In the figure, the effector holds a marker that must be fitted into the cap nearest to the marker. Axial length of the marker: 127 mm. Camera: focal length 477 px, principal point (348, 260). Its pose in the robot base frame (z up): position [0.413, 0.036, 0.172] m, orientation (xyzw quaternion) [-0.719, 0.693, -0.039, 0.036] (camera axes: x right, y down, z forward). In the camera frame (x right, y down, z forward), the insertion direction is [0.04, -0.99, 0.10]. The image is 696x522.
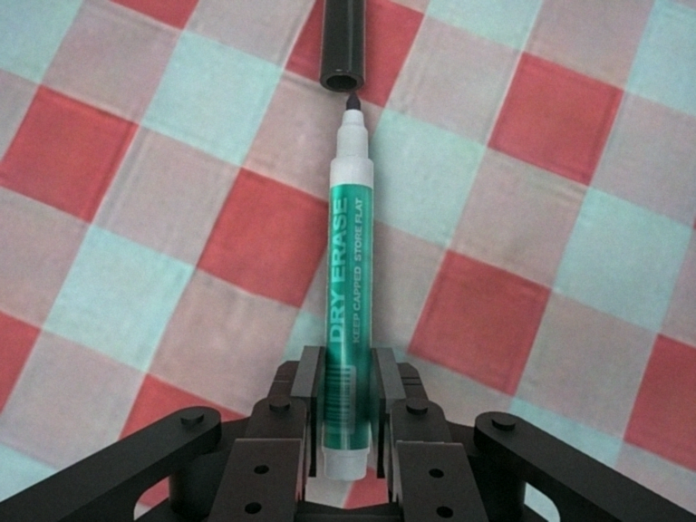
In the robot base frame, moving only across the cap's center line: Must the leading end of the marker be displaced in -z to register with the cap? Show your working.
Move right ≈ -4.3 mm, along [0.00, -1.00, -0.01]
Move away from the camera ≈ 1.7 mm, along [0.00, 0.01, -1.00]
z: -4.3 × -0.01 + 1.7 × -1.0 = -1.7 mm
So: Yes

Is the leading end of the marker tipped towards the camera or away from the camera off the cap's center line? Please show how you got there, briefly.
Leading end at (353, 92)
50 mm back along its center line: (350, 230)
If it were straight, that would be at (348, 232)
The difference has a component of 1.6 px towards the camera
At about 0.49 px/mm, that's 1.6 / 0.49 = 3.3 mm
Its tail end leans asin(3.3 / 50) = 4° that way, so its leading end points away from the camera
So: Away

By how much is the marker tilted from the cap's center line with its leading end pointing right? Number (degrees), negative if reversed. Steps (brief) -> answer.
Leading end at (353, 92)
50 mm back along its center line: (350, 230)
If it were straight, that would be at (348, 232)
The difference has a component of 2.0 px right
At about 2.95 px/mm, that's 2.0 / 2.95 = 0.7 mm
Its tail end leans asin(0.7 / 50) = 1° that way, so its leading end points left
So: -1

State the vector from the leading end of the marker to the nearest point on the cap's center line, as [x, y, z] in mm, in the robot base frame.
[0.0, 4.3, -1.7]

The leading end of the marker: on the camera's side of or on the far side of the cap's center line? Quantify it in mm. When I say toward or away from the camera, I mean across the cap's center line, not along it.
Camera's side, 1.7 mm

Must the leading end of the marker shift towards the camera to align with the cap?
No

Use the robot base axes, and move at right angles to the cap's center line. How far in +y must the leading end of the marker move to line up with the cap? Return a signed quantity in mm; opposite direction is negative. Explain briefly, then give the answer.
Move right ≈ -4.3 mm, along [0.00, -1.00, -0.01]
Move away from the camera ≈ 1.7 mm, along [0.00, 0.01, -1.00]
y: -4.3 × -1.0 + 1.7 × 0.01 = 4.3 mm
So: 4.3

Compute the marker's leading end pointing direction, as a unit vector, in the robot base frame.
[1.00, 0.01, -0.07]

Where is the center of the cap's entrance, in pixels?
(341, 82)

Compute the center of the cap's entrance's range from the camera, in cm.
18.2 cm

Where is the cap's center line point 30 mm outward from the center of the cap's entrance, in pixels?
(338, 164)

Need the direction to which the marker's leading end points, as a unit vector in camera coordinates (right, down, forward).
[0.02, -0.99, 0.17]

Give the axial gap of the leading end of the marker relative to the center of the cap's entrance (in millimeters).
4.2 mm

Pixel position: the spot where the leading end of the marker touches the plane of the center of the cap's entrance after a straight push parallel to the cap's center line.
(354, 80)

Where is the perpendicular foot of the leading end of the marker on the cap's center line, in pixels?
(341, 93)
